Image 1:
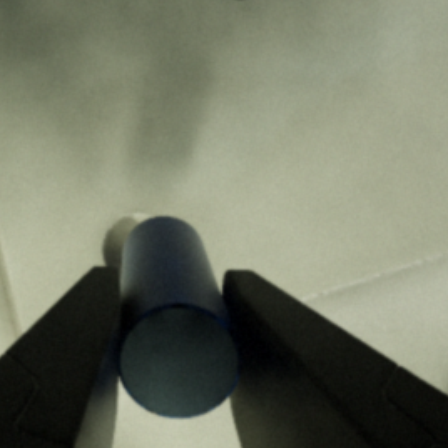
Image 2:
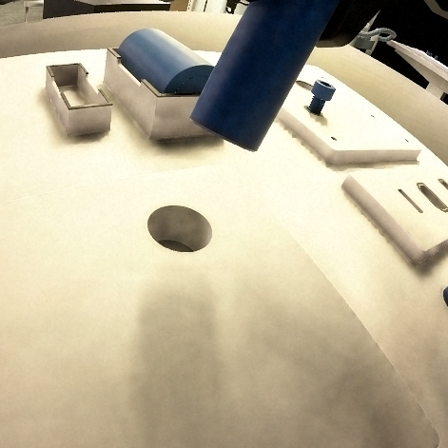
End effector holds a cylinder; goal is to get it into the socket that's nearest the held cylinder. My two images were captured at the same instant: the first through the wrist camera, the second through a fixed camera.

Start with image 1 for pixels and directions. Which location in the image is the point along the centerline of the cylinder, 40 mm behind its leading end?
(174, 335)
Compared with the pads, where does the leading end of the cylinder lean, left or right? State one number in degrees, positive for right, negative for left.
2
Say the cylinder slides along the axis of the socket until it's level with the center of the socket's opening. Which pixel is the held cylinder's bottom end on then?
(121, 252)
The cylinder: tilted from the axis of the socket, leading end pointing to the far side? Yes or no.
Yes
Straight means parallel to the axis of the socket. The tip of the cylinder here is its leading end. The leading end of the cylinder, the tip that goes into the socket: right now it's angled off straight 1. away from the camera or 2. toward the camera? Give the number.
1
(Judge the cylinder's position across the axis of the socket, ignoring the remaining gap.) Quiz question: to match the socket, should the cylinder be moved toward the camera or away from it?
Away from it
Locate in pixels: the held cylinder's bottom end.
(163, 254)
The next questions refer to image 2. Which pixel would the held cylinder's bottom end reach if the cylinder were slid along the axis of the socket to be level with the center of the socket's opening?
(194, 224)
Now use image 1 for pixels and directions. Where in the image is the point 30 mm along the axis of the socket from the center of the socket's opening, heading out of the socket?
(188, 251)
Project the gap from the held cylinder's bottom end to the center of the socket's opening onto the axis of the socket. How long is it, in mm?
27.0 mm
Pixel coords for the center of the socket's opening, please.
(137, 249)
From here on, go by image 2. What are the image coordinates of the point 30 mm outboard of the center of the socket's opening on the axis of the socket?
(209, 123)
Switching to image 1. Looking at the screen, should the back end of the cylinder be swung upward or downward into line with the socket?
upward
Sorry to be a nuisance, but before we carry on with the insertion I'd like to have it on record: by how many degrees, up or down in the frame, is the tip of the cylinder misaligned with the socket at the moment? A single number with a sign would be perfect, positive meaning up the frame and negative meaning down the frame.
+16°
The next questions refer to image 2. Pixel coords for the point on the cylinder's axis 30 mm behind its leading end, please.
(286, 16)
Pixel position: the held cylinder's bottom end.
(222, 135)
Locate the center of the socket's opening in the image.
(180, 227)
